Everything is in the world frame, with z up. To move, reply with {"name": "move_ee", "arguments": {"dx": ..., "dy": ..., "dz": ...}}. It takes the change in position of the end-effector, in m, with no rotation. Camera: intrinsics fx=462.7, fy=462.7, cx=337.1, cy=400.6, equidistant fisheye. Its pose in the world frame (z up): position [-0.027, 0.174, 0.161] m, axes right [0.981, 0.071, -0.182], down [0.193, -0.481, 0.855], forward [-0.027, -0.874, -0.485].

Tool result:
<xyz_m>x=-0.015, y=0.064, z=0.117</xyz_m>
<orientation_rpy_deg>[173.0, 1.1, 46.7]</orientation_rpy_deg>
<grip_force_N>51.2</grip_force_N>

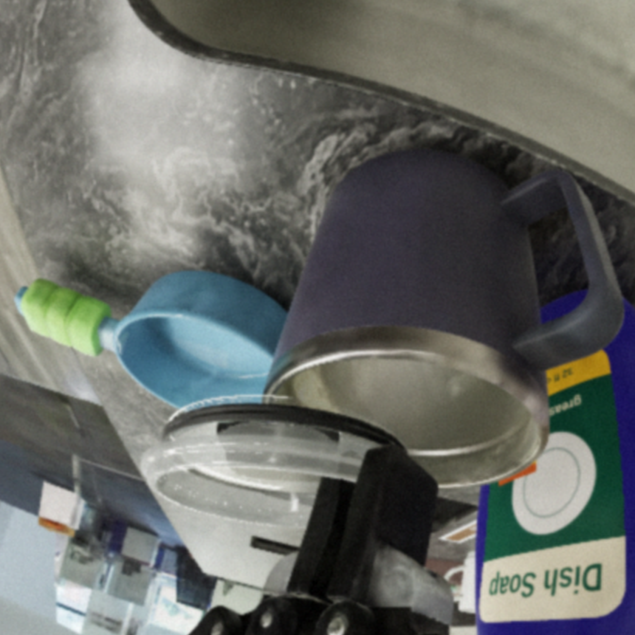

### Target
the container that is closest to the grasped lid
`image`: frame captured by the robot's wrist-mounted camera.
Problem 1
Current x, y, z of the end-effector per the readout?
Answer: x=-0.015, y=0.064, z=0.117

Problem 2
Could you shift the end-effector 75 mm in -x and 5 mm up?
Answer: {"name": "move_ee", "arguments": {"dx": -0.075, "dy": 0.000, "dz": 0.005}}
